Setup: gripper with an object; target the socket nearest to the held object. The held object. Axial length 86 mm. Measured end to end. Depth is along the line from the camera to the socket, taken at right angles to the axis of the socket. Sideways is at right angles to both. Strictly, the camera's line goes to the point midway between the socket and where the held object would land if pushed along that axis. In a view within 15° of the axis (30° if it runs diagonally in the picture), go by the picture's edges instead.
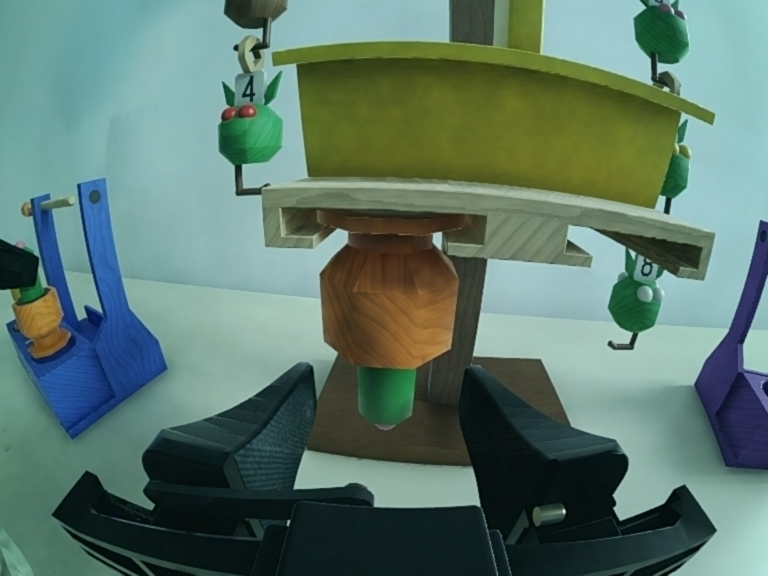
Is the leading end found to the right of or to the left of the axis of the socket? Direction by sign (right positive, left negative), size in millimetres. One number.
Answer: -1.8
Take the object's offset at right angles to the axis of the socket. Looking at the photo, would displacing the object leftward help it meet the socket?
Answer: No
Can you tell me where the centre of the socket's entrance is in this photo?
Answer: [53, 348]
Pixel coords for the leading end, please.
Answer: [50, 344]
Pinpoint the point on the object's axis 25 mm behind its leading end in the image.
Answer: [39, 316]
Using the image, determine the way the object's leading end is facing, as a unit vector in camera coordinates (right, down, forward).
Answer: [-0.02, 0.92, 0.38]
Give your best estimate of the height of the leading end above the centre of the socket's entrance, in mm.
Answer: 3.2
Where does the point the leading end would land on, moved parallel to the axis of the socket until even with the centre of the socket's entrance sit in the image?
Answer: [51, 348]
